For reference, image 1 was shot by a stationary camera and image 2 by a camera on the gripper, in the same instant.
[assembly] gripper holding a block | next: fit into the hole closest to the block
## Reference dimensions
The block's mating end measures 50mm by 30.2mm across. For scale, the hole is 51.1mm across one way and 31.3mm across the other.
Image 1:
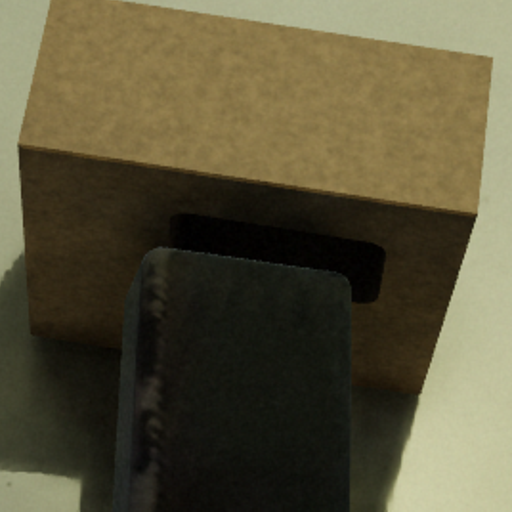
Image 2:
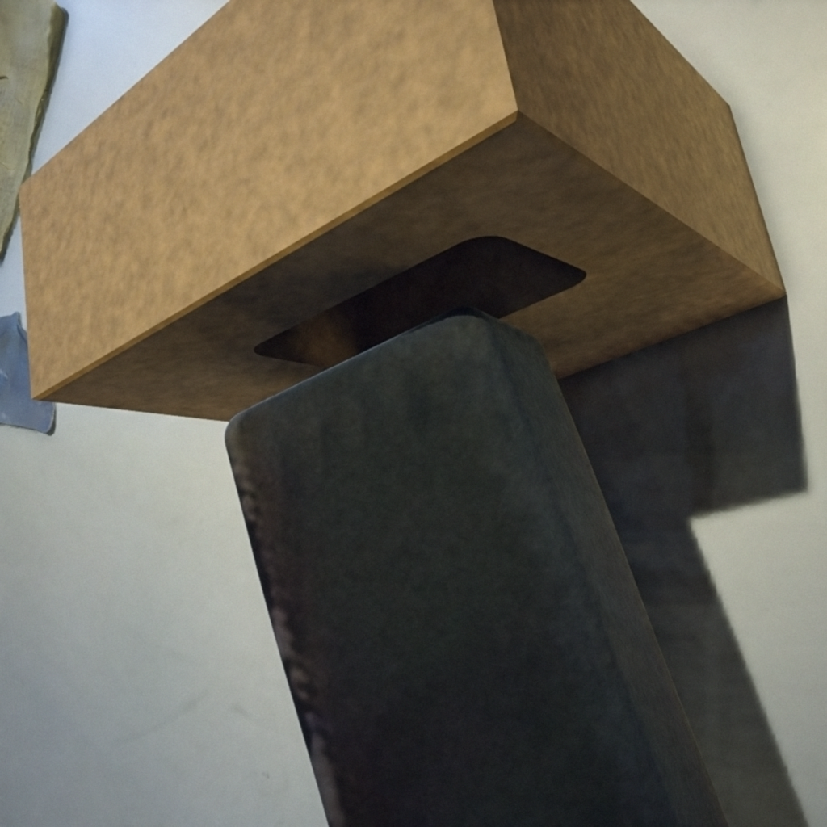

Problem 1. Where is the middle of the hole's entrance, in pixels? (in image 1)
[276, 259]

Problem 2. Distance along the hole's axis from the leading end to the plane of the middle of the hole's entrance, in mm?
7.6 mm

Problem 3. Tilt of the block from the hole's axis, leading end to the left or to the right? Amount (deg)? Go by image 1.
7 degrees left

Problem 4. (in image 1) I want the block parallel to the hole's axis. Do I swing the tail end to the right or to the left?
left

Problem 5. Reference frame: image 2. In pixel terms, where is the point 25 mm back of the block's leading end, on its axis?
[422, 514]

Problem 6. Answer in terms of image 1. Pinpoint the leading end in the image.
[237, 277]

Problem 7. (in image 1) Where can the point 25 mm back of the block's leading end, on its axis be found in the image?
[233, 379]

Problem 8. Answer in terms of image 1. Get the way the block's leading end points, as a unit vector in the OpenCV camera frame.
[0.02, -0.90, 0.44]

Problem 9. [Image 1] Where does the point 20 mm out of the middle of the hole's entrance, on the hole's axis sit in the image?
[264, 335]

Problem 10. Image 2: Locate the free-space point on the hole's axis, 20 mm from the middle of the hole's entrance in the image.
[437, 431]

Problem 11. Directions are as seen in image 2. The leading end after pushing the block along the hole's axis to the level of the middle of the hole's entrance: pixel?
[369, 329]

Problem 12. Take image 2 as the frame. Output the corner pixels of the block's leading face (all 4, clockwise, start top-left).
[217, 417], [462, 291], [528, 328], [312, 432]

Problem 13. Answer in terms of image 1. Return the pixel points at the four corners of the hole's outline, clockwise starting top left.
[170, 210], [391, 244], [376, 305], [166, 273]

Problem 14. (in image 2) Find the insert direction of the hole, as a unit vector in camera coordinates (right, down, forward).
[-0.17, -0.95, 0.26]

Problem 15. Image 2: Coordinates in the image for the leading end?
[376, 372]

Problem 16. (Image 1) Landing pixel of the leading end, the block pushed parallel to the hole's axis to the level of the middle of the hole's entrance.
[241, 248]

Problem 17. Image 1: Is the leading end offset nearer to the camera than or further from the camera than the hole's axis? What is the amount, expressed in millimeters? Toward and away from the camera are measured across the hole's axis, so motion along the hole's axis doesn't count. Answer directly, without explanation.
2.5 mm nearer

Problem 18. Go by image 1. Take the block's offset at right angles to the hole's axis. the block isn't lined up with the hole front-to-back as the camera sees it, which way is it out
forward, toward the camera

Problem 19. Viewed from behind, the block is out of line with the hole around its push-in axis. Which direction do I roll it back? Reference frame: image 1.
Counterclockwise

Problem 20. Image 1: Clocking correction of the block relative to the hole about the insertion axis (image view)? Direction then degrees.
CCW 11 deg

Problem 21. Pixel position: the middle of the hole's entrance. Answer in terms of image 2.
[416, 315]

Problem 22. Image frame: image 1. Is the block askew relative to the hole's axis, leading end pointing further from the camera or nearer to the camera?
nearer

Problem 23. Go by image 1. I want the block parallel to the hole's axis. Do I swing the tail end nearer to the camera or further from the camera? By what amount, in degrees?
4 degrees nearer
